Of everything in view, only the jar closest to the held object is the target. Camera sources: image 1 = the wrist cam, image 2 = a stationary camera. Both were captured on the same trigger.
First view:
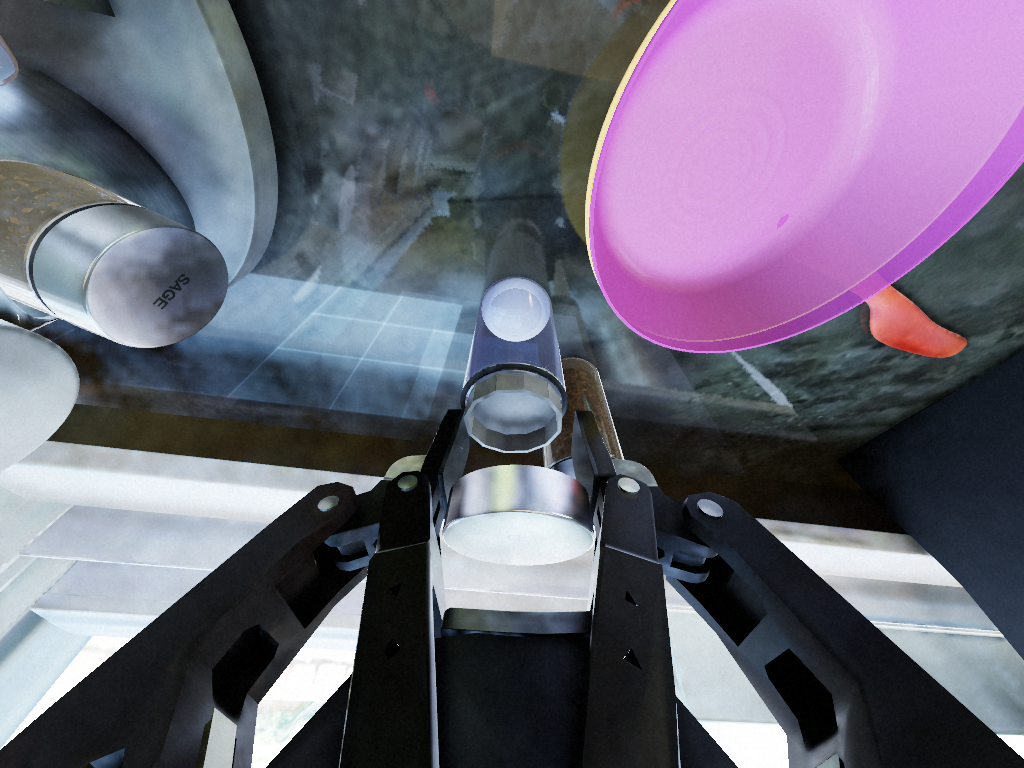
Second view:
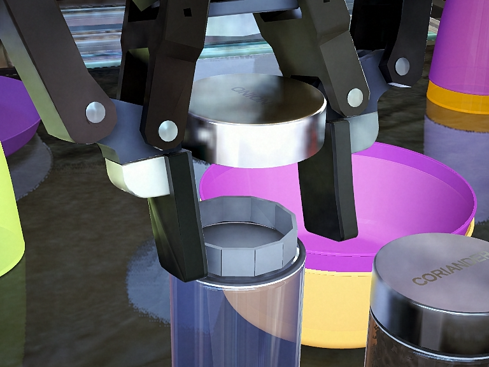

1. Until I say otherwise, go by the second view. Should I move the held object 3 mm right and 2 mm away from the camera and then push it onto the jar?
Not yet. That move goes the wrong way. Move the held object 3 mm left and 2 mm away from the camera. Then push it straight on.
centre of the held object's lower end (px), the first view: (518, 500)
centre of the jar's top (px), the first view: (513, 424)
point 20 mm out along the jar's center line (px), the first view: (512, 471)
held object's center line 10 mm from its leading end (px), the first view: (518, 534)
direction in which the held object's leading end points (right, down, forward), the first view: [0.03, -0.69, 0.72]
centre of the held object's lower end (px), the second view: (249, 137)
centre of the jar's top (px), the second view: (237, 221)
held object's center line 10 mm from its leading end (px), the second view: (250, 104)
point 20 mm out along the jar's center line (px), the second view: (238, 161)
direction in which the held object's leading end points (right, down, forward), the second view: [-0.02, 0.90, 0.44]
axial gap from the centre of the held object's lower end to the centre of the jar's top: 28 mm
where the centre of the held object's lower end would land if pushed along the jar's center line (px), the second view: (248, 223)
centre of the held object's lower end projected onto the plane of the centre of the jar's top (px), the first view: (518, 429)
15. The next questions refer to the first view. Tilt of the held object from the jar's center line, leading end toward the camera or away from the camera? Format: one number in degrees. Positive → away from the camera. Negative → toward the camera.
-2
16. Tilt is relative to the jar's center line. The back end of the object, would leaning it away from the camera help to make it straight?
No
